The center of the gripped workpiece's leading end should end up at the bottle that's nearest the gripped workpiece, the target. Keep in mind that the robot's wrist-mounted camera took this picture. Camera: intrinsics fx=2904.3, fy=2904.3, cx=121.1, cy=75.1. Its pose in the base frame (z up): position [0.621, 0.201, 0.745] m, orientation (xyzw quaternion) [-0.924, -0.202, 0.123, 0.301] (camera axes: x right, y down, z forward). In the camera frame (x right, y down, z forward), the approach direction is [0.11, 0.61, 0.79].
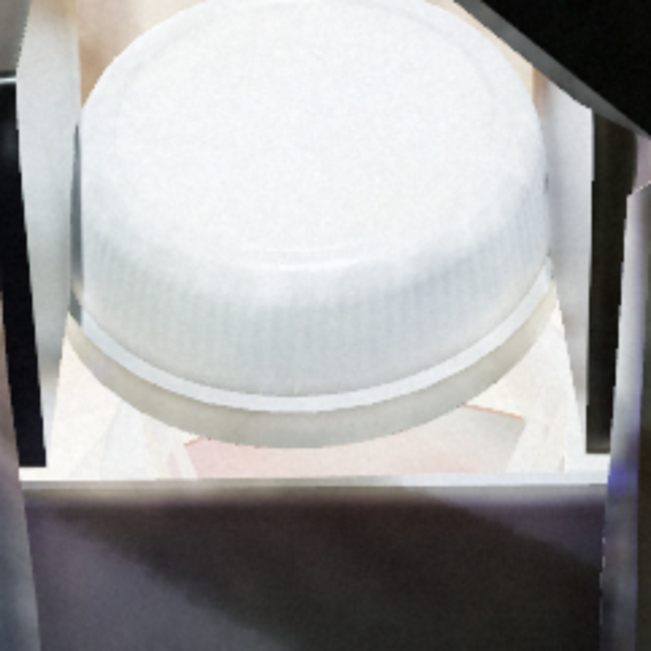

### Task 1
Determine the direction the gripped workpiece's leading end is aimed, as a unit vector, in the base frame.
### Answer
[0.05, -0.18, -0.98]

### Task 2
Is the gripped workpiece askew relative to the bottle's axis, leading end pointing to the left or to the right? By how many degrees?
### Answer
left, 2 deg

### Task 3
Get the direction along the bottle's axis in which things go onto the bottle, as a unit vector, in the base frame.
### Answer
[0.00, 0.00, -1.00]

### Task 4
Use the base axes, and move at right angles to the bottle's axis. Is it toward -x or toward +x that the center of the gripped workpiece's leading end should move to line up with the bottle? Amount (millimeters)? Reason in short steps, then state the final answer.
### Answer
Move to the right ≈ 1.8 mm, along [0.88, 0.48, 0.00]
Move away from the viewer ≈ -6.0 mm, along [-0.48, 0.88, 0.00]
x: 1.8 × 0.88 + -6.0 × -0.48 = 4.5 mm
Final answer: +x, 4.5 mm

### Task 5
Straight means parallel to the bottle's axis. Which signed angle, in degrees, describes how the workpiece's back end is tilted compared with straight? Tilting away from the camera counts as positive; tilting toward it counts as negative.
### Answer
+11°

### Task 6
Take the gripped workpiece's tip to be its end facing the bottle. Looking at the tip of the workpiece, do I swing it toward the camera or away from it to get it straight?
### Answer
Away

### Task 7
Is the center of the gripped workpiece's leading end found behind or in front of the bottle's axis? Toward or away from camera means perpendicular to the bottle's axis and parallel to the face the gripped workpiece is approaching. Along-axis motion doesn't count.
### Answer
behind

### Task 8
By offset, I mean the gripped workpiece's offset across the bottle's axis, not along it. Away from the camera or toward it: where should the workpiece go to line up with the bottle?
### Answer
Toward it

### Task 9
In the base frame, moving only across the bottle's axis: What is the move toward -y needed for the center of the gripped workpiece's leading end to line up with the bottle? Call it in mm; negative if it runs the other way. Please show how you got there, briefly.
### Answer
Move to the right ≈ 1.8 mm, along [0.88, 0.48, 0.00]
Move away from the viewer ≈ -6.0 mm, along [-0.48, 0.88, 0.00]
y: 1.8 × 0.48 + -6.0 × 0.88 = -4.4 mm
Final answer: 4.4

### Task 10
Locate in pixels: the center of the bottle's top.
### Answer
[349, 390]

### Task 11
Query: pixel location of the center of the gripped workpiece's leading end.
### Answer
[307, 262]

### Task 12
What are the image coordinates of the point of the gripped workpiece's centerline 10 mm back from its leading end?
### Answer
[302, 137]

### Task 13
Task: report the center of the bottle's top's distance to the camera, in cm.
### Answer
17.2 cm

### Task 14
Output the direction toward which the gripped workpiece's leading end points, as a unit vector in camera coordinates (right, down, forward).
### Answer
[0.07, 0.75, 0.66]

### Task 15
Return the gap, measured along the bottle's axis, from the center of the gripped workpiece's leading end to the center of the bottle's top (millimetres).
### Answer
4.9 mm

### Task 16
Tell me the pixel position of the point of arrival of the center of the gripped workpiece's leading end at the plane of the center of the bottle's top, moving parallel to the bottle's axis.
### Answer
[311, 307]
